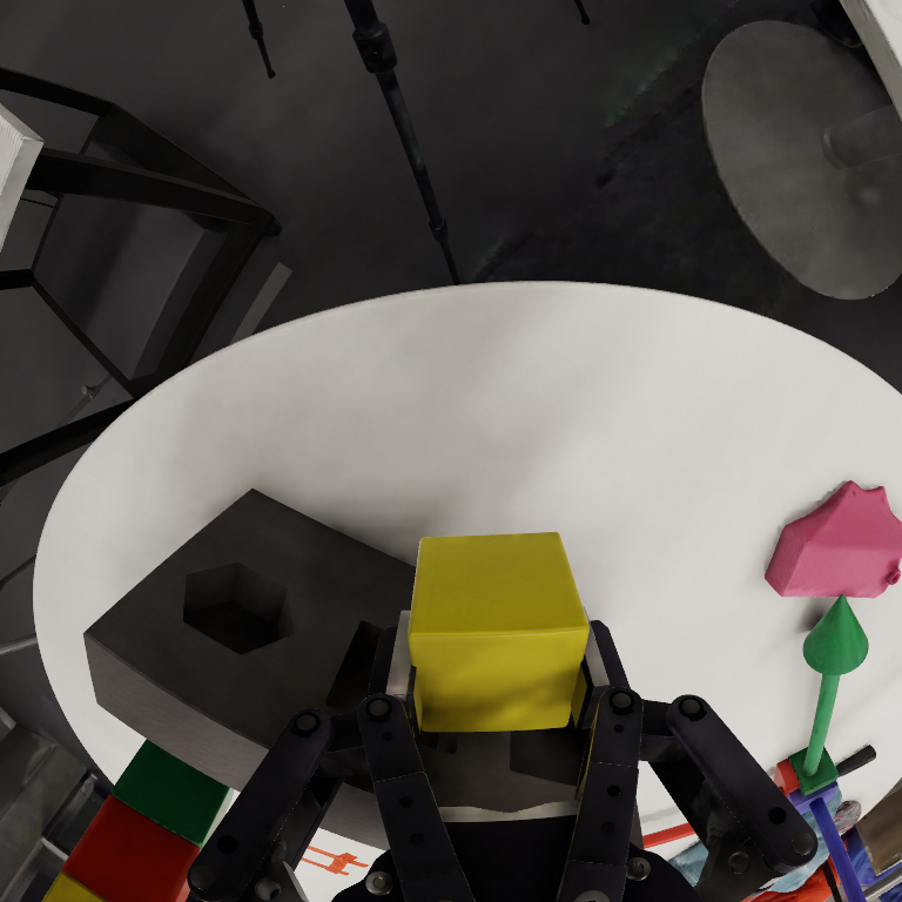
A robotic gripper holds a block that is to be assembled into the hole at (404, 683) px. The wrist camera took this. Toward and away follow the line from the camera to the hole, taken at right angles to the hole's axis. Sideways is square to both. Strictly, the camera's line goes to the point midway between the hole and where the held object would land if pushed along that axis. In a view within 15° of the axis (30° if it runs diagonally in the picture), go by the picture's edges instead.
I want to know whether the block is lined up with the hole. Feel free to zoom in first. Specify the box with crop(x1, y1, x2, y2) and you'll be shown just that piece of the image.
crop(260, 472, 690, 902)
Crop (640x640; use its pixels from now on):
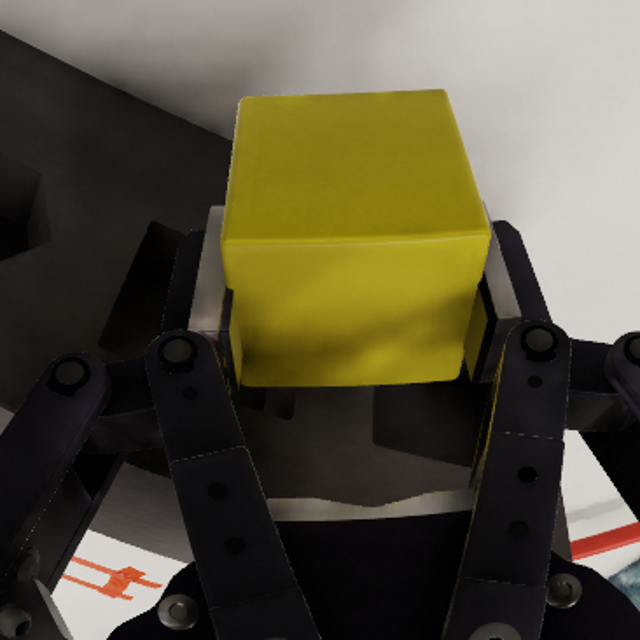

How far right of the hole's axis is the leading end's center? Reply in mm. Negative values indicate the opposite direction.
+27

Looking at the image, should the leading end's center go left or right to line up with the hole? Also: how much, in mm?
27 mm left

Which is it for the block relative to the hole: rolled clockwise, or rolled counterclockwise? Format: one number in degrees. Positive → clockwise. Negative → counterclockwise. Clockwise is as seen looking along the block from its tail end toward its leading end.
-6

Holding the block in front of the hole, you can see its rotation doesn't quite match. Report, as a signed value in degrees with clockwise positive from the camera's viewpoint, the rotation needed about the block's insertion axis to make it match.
+6 degrees

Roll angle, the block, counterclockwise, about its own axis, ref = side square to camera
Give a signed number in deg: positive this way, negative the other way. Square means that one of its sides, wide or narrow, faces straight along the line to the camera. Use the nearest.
+4

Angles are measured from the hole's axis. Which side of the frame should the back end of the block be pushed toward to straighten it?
Right

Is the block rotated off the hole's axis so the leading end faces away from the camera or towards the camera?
Away
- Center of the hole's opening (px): [215, 314]
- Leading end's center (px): [346, 308]
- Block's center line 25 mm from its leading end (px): [348, 240]
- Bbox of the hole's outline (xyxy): [94, 217, 311, 421]
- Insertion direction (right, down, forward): [-0.40, 0.85, 0.33]
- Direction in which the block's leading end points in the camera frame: [0.04, 0.92, 0.39]
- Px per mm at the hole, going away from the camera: 2.7
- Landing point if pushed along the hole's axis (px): [309, 355]
